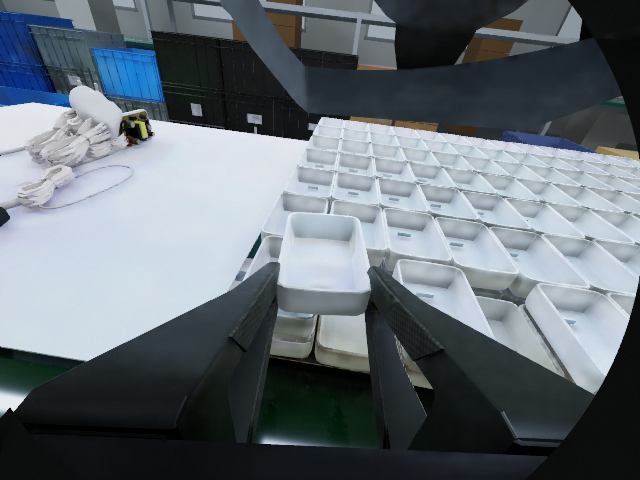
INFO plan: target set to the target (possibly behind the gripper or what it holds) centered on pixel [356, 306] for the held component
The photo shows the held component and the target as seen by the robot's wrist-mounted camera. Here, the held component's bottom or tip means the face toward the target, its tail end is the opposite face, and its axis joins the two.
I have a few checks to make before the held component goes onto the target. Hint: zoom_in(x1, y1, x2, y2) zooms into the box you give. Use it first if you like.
zoom_in(140, 140, 480, 480)
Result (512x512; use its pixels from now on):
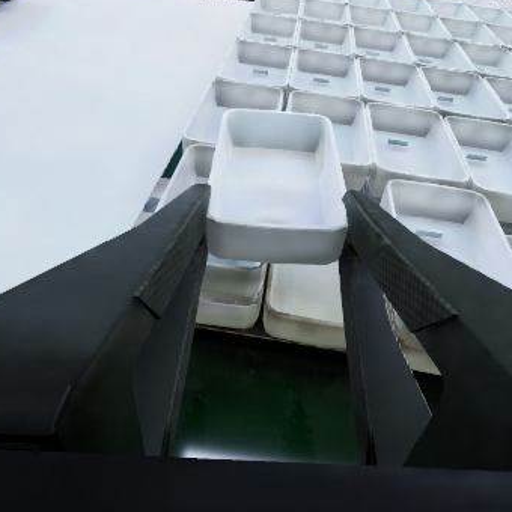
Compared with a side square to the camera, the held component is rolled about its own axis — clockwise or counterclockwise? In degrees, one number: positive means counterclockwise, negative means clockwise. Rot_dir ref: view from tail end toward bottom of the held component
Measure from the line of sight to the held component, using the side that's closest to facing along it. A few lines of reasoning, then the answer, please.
Across its bottom, its midline runs from [221, 196] to [323, 203]
Square to the camera, that would run from [222, 194] to [324, 206]
So it's rolled about 4° counterclockwise
Answer: 4
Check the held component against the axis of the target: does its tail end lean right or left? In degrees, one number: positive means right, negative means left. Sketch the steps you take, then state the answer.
Bottom at [272, 200]
10 mm back along its center line: [275, 177]
If it were straight, that would be at [276, 177]
The difference has a component of 0.7 px left
At about 3.12 px/mm, that's 0.7 / 3.12 = 0.2 mm
Its tail end leans asin(0.2 / 10) = 1° that way, so its bottom points right
Answer: -1
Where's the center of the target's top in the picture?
[325, 250]
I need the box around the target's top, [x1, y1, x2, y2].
[261, 189, 388, 335]
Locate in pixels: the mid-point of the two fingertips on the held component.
[276, 204]
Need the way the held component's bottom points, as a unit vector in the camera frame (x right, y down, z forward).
[-0.08, 0.82, 0.57]
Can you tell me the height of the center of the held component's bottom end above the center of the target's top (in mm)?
22.5 mm
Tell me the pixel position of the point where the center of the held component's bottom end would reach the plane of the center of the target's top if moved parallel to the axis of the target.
[266, 245]
